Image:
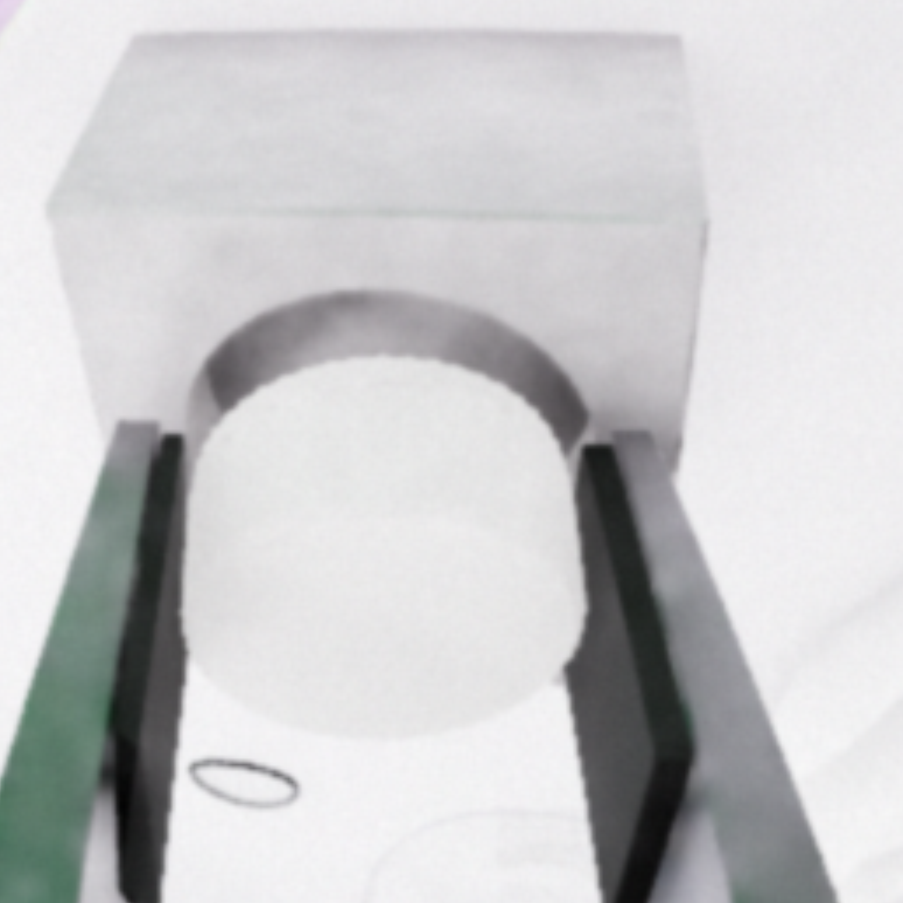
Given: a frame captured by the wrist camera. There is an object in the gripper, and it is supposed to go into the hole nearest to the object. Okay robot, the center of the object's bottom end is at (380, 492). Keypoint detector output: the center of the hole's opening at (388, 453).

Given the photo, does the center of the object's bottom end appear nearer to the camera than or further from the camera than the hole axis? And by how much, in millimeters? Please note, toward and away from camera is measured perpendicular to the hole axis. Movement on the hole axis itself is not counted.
2 mm further
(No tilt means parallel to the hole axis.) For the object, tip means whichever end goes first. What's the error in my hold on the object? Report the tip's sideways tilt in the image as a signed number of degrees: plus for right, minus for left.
-7.9°
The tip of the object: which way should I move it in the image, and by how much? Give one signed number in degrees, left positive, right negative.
-7.9°
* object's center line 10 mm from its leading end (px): (382, 568)
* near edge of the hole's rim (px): (412, 291)
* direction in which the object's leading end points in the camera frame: [0.03, -0.72, 0.69]
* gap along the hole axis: 3 mm
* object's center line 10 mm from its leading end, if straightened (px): (368, 566)
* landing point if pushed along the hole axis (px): (383, 469)
